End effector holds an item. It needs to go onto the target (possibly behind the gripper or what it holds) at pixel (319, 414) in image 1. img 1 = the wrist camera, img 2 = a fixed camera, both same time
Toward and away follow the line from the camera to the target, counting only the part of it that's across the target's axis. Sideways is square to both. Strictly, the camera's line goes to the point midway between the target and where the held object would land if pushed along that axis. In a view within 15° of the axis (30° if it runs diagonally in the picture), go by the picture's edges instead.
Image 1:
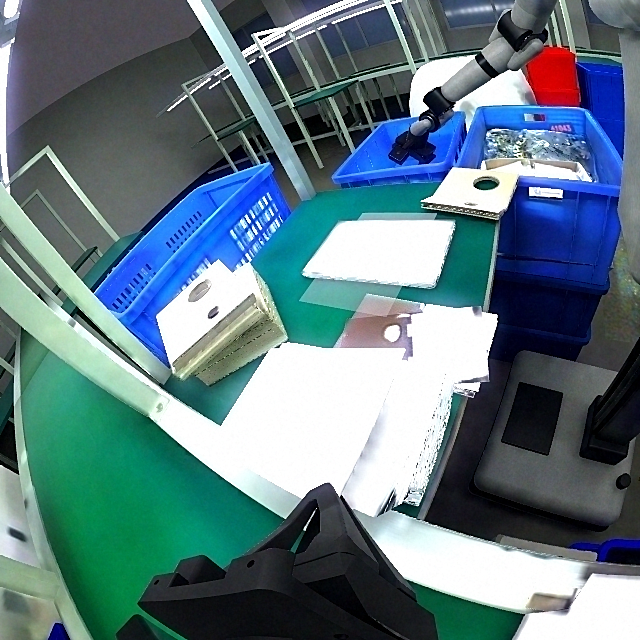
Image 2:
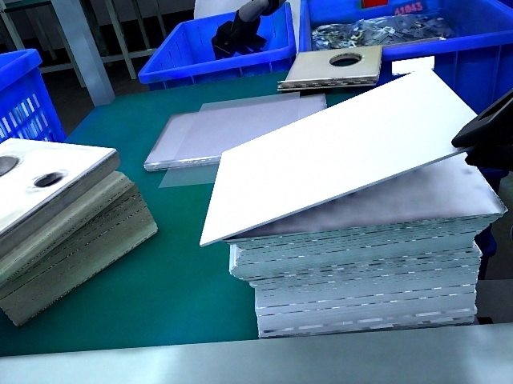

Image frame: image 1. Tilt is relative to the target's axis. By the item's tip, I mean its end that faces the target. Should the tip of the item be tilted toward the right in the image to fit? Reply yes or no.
no

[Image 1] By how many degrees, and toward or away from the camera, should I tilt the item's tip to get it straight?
15 degrees, away from the camera.

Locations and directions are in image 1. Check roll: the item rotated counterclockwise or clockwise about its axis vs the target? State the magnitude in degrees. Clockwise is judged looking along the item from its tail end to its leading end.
Counterclockwise, 1 deg

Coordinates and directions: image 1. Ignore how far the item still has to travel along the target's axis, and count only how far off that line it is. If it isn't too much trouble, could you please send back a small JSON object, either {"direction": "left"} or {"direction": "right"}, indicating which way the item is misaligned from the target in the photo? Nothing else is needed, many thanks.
{"direction": "left"}

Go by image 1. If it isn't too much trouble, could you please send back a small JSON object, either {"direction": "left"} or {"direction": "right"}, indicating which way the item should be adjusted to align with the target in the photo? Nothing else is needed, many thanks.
{"direction": "right"}

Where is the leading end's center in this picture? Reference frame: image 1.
[291, 408]

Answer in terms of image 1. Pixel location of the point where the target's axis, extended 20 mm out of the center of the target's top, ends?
[309, 403]

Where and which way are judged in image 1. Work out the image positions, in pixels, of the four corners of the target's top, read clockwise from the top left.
[283, 341], [436, 374], [377, 519], [223, 439]

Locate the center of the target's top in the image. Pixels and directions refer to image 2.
[343, 172]

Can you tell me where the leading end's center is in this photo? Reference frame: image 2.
[326, 149]

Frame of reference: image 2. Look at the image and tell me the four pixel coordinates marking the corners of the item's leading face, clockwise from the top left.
[223, 154], [428, 68], [500, 139], [200, 248]

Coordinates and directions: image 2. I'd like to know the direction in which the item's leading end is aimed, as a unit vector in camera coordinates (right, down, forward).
[0.43, 0.78, 0.46]

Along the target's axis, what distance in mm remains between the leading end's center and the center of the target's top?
23.6 mm

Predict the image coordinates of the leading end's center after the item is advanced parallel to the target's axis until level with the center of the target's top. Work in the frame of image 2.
[329, 182]

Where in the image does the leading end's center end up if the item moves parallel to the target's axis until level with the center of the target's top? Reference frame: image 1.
[305, 420]
